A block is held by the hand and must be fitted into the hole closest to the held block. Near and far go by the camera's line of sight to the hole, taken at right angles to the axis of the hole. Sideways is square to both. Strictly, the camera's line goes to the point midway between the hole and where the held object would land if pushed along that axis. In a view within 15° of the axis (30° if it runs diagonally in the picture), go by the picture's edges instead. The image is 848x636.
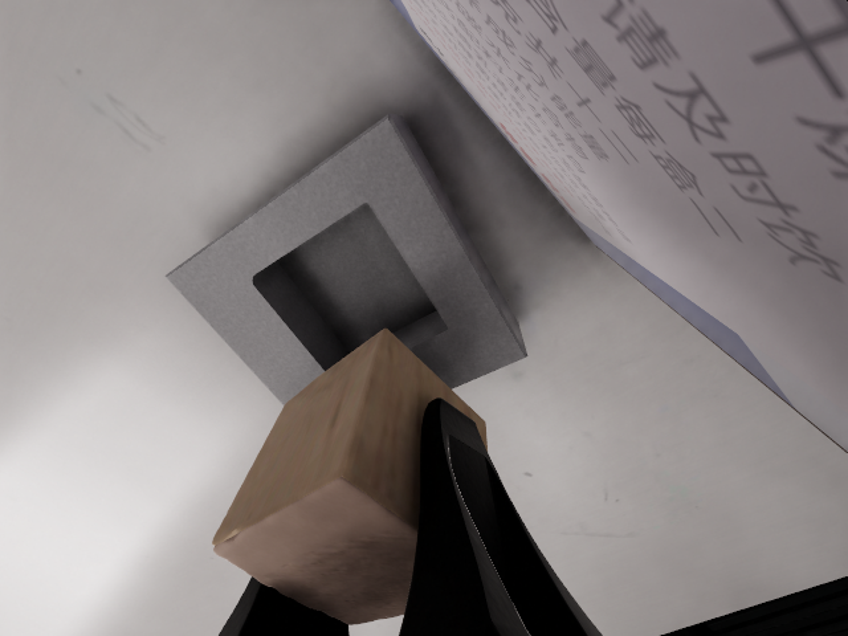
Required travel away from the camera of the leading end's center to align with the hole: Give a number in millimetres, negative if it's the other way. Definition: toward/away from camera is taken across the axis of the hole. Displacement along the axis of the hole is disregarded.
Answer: -29.1
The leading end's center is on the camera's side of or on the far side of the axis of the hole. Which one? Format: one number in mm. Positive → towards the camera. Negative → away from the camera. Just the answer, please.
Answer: -29.1
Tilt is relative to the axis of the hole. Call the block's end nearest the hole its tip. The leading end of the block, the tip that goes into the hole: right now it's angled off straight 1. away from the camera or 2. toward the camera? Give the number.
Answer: 2
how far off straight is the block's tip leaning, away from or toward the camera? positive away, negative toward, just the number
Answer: -4.5°
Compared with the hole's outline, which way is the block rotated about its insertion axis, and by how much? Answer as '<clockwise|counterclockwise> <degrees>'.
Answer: counterclockwise 9.3
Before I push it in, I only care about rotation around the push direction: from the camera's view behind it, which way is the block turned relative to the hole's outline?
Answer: Counterclockwise
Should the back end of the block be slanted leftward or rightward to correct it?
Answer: It should be slanted leftward.
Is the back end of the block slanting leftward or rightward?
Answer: It slants rightward.
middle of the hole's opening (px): [349, 304]
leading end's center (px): [384, 410]
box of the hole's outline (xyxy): [248, 201, 449, 384]
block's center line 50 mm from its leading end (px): [355, 535]
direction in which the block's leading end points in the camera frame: [0.08, -0.53, 0.85]
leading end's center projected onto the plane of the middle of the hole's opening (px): [391, 382]
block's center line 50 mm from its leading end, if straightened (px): [352, 525]
